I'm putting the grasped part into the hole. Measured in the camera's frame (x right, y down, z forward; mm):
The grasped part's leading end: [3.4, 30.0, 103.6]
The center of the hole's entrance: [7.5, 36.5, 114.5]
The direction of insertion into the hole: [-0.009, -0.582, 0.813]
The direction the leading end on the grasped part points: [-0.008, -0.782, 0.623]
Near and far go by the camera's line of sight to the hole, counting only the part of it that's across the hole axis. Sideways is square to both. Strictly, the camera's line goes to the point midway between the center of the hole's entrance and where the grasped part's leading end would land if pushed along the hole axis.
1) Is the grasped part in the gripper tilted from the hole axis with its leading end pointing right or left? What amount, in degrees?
Right, 1°
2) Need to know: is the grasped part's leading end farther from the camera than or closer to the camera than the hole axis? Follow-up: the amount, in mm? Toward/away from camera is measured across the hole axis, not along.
Closer, 12 mm
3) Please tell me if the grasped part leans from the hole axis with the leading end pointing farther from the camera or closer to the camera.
Closer
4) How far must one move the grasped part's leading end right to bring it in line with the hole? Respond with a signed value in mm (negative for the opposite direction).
+3
